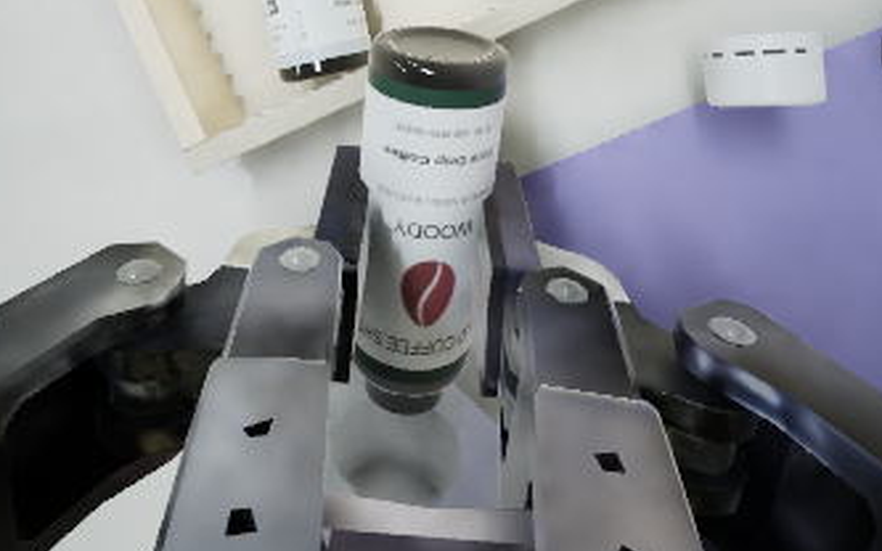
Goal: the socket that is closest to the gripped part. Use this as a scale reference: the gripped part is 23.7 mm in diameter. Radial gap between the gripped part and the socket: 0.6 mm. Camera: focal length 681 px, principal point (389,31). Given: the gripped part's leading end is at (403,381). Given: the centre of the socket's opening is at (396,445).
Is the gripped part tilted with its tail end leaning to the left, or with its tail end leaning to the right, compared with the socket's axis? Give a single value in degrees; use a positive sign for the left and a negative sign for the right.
0
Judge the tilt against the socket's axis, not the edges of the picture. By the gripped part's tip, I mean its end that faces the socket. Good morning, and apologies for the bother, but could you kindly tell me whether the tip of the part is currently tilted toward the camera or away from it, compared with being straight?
Away
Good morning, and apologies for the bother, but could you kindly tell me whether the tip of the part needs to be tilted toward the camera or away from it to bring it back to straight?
Toward
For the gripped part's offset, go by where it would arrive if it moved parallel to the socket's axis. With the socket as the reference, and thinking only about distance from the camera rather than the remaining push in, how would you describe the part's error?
Further from the camera than the target
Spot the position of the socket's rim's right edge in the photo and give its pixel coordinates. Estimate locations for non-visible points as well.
(461,456)
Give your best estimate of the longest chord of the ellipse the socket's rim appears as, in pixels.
131 px
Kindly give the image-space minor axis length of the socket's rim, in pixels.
109 px
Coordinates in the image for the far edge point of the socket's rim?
(402,396)
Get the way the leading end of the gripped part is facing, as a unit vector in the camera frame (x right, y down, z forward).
[-0.08, 0.95, 0.29]
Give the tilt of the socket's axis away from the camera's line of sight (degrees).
44°
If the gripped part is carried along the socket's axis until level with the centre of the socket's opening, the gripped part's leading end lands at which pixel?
(399,419)
